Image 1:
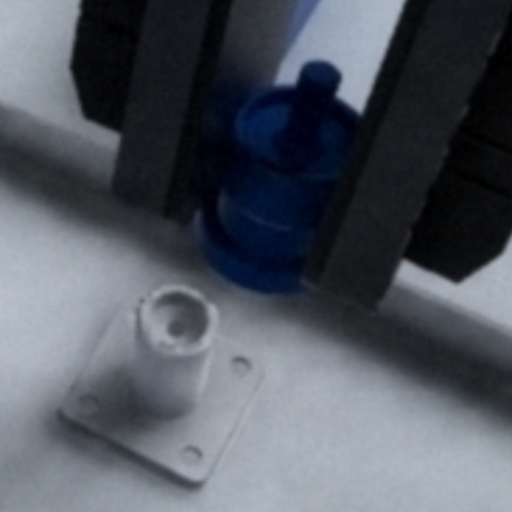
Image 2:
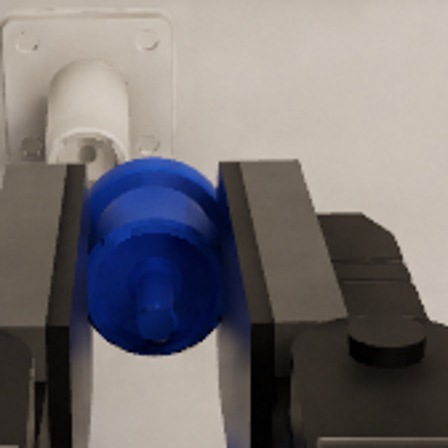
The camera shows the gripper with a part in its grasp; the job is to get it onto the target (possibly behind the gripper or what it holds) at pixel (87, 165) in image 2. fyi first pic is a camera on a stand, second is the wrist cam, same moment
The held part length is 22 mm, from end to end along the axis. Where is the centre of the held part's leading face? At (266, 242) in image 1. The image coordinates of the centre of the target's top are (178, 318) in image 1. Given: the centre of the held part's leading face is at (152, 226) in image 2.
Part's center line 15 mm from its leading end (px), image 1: (303, 128)
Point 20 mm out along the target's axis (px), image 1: (200, 210)
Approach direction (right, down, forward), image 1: [0.02, 0.53, 0.84]
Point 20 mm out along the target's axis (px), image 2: (85, 277)
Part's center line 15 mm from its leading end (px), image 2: (155, 292)
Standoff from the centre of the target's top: 15.8 mm
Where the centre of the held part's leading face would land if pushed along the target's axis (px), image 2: (149, 141)
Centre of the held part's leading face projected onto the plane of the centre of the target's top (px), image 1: (243, 325)
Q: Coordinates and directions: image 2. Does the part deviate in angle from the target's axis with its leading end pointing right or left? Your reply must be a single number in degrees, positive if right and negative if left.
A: 0.5
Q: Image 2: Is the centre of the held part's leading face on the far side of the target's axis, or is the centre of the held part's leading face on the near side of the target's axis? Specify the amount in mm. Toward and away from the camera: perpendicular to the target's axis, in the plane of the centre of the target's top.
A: 2.6 mm to the near side
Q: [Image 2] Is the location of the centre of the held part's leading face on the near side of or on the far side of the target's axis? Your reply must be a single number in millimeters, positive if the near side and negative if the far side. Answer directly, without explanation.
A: 2.6
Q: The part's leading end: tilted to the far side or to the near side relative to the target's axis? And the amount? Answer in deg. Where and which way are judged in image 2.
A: 10.4 degrees to the far side
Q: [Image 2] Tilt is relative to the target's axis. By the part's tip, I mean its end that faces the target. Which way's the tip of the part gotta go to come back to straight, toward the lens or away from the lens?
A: Toward
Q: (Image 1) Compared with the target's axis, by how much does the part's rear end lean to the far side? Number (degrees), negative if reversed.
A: 10.2
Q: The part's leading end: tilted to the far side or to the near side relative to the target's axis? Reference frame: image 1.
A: Near side
